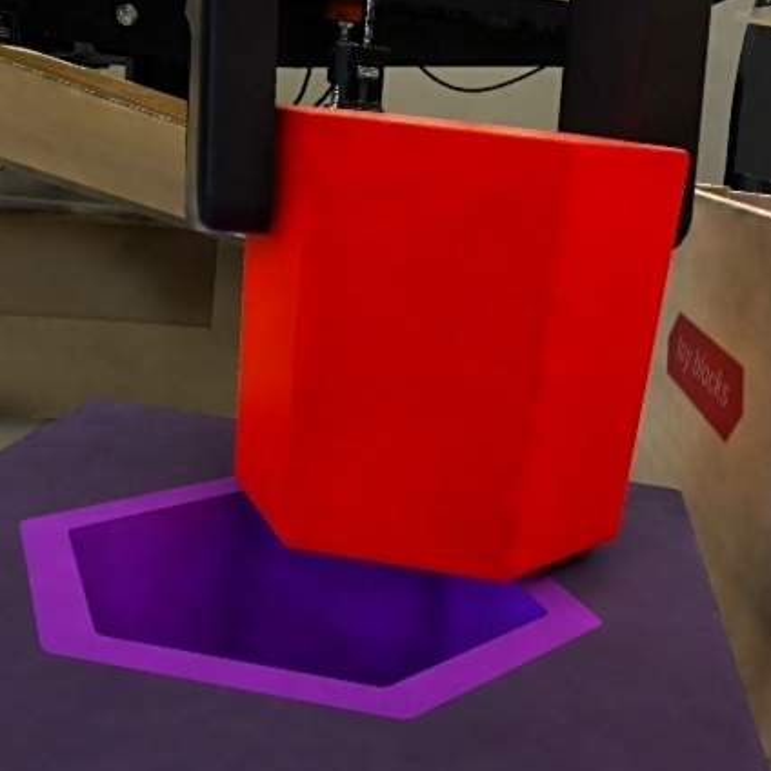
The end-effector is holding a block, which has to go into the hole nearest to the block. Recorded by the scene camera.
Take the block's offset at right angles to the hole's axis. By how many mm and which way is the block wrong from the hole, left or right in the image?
11 mm right
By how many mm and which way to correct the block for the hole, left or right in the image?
11 mm left
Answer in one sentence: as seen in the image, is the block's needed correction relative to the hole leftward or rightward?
Its needed correction is leftward.
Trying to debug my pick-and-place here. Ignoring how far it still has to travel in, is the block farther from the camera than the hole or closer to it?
Farther
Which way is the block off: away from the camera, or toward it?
away
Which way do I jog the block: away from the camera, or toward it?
toward
